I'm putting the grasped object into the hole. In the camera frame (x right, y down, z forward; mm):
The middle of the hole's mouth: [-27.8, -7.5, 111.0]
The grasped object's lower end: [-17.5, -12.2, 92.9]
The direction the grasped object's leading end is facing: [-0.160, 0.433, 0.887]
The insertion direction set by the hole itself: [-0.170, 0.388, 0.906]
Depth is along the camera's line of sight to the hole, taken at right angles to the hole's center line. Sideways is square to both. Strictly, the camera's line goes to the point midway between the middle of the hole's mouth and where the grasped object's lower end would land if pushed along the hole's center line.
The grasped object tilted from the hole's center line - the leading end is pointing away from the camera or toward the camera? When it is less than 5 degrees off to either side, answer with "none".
none

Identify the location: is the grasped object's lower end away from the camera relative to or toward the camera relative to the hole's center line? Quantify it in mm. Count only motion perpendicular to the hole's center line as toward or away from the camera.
4 mm toward

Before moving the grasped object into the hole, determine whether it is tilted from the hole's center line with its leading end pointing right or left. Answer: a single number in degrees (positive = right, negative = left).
0

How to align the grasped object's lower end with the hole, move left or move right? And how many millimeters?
7 mm left
